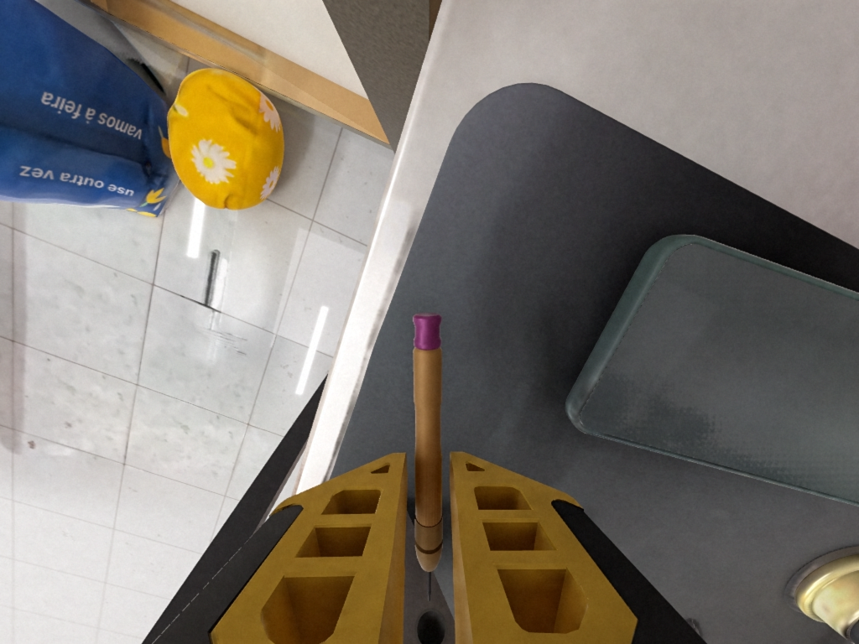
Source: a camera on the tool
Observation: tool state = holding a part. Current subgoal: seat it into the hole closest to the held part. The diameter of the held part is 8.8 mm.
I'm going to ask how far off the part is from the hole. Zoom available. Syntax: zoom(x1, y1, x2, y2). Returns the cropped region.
zoom(370, 464, 550, 644)
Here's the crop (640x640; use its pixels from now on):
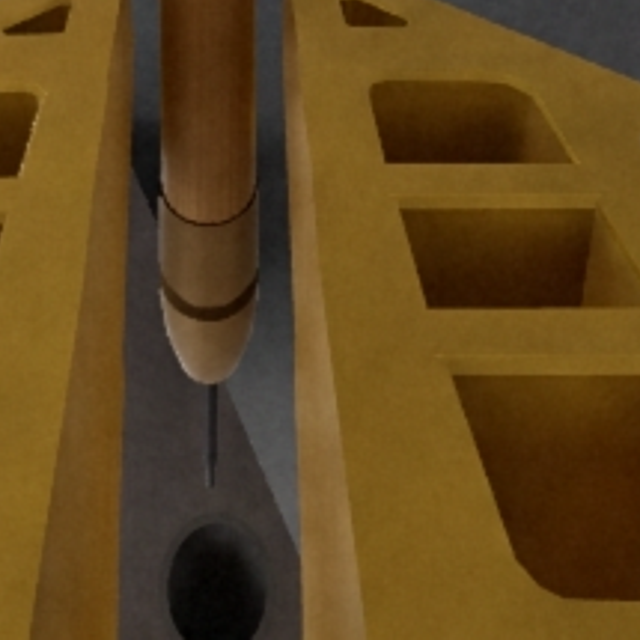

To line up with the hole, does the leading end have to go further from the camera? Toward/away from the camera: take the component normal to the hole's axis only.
no

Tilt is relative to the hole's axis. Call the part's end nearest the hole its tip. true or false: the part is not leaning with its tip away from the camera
true
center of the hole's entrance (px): (217,587)
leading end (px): (210,484)
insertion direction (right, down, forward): [0.01, 0.95, 0.32]
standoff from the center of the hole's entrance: 14.6 mm
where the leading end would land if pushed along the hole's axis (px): (212,579)
